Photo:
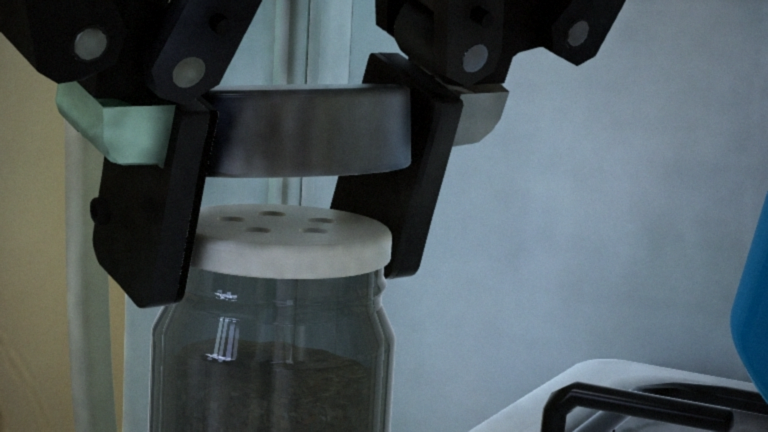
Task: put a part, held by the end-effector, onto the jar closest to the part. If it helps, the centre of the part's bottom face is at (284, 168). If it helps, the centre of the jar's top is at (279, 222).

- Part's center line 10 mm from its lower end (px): (283, 110)
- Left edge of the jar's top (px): (165, 217)
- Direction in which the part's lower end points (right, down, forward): [0.02, 0.99, 0.11]
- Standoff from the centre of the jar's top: 9.5 mm
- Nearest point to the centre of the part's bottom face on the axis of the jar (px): (281, 168)
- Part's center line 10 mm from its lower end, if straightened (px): (287, 110)
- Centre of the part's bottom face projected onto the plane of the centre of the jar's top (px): (282, 222)
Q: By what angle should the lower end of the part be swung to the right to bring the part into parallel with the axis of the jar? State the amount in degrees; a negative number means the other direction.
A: -4
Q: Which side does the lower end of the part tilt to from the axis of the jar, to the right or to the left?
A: Right
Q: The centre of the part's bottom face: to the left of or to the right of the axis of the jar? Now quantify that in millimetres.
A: 0.5 mm right
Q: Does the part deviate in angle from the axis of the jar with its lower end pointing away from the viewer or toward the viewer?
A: Toward
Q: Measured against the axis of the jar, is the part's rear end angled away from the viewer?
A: Yes
